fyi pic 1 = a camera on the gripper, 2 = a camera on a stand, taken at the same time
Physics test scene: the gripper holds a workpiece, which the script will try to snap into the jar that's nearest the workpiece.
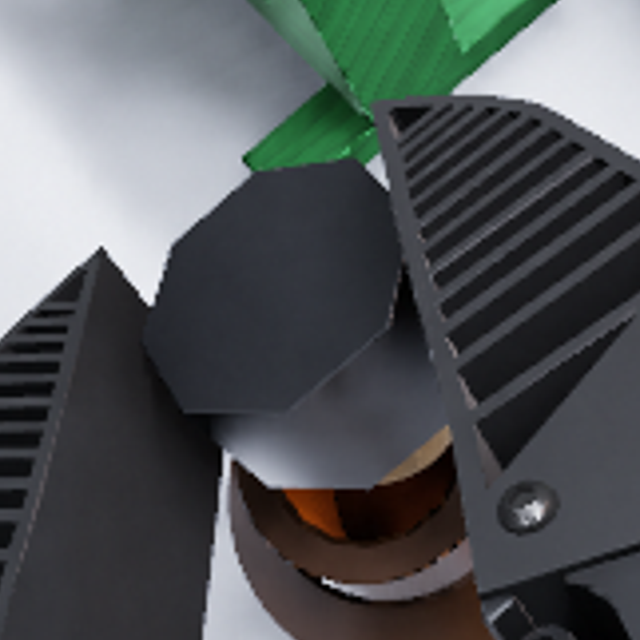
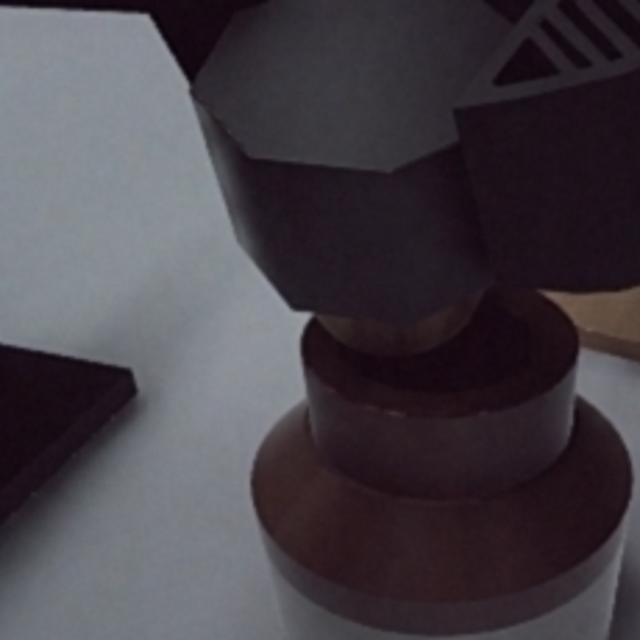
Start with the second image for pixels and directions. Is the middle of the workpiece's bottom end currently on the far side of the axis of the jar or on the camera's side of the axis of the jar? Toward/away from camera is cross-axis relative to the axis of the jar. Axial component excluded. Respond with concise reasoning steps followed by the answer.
The second image: leading end at x=397, y=297, jar at x=440, y=334
The first image: leading end at x=390, y=409, jar at x=363, y=443
Let g be the gap along the axis, d the offset away from the second image's camera, and s the offset to the right in the second image
s ≈ -5.0 mm
In the second image it looks 4.4 mm out along the axis: 0.86 g + 0.51 d + 0.01 s = 4.4
In the first image it looks 0.3 mm out along the axis: 0.38 g - 0.92 d - 0.09 s = 0.3
Solving: g = 4.1 mm, d = 1.8 mm
Answer: far side
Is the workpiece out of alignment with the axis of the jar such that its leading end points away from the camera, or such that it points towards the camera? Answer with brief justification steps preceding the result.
If it were straight, the workpiece would be seen about 62° from end-on
It's seen about 47° from end-on
Its back end leans 62 - 47 = 15° towards the camera, so its leading end points away from the camera
Answer: away
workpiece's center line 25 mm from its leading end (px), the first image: x=288, y=301
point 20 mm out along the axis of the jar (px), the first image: x=310, y=396
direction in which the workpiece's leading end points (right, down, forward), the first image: [0.50, 0.50, 0.70]
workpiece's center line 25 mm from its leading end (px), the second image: x=371, y=102
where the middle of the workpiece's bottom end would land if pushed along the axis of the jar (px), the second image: x=399, y=327
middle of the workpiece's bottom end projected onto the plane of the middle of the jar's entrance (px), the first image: x=399, y=418
